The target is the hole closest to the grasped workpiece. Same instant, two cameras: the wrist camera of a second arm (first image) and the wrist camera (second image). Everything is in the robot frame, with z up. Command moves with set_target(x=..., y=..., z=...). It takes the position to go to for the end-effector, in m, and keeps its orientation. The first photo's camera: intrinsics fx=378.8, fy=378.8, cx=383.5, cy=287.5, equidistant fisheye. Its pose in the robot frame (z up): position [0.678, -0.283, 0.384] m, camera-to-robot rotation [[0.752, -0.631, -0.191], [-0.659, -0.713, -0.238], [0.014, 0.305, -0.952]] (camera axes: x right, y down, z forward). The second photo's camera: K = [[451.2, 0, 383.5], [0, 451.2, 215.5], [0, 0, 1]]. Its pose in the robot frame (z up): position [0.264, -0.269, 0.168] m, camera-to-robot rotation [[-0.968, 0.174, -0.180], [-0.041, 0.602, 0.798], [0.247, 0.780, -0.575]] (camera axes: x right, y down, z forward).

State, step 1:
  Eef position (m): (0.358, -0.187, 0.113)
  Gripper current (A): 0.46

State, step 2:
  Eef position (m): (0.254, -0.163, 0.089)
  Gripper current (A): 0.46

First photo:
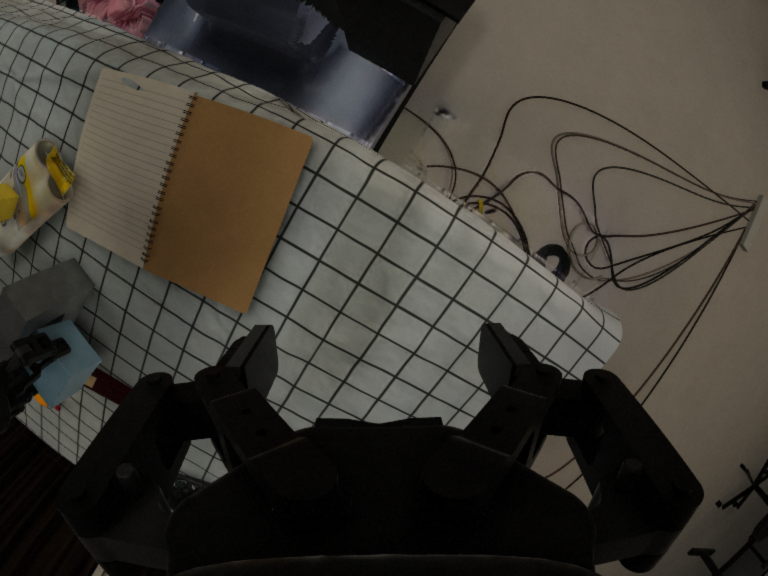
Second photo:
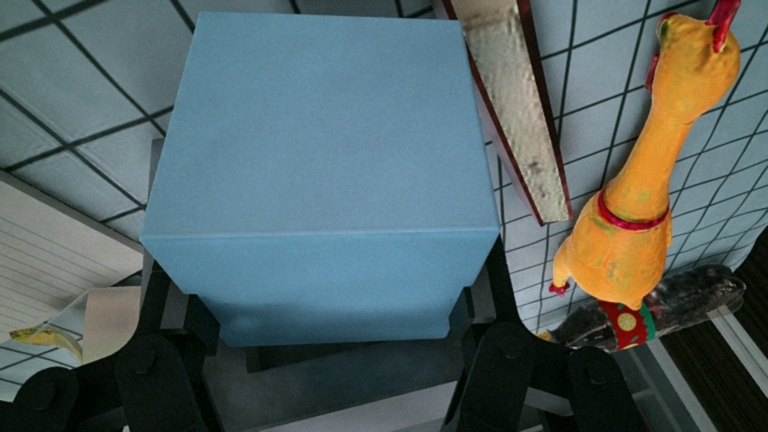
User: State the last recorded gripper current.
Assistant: 0.46 A
